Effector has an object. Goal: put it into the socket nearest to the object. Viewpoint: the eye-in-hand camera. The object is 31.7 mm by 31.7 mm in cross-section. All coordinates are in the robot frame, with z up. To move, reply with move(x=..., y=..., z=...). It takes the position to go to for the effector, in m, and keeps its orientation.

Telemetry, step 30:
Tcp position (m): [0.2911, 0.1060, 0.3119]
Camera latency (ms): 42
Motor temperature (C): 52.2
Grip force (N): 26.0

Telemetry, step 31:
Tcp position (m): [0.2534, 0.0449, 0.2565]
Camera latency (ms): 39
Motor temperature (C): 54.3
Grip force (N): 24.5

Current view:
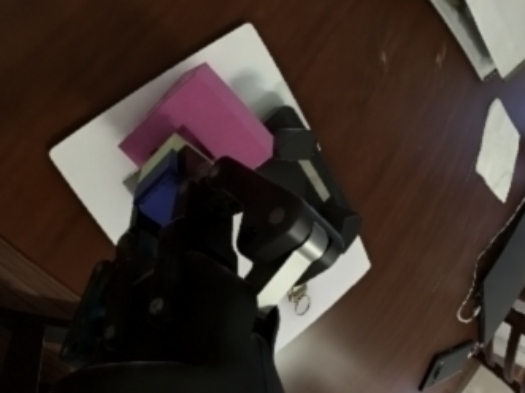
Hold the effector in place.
move(x=0.2534, y=0.0449, z=0.2565)
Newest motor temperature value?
54.3 C
